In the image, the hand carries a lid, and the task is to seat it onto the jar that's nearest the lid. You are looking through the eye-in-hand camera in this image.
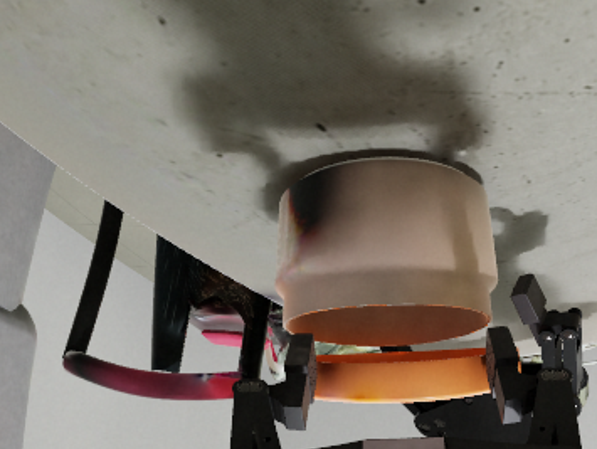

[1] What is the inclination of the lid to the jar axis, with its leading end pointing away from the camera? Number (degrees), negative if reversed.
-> -12
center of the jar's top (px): [387, 328]
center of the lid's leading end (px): [403, 356]
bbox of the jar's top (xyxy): [282, 303, 492, 346]
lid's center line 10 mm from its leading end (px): [404, 380]
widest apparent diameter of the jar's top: 209 px
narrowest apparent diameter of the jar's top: 43 px
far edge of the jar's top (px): [389, 346]
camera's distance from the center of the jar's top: 25.1 cm
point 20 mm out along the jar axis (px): [389, 375]
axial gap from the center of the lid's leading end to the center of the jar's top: 12.0 mm
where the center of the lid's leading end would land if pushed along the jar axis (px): [402, 328]
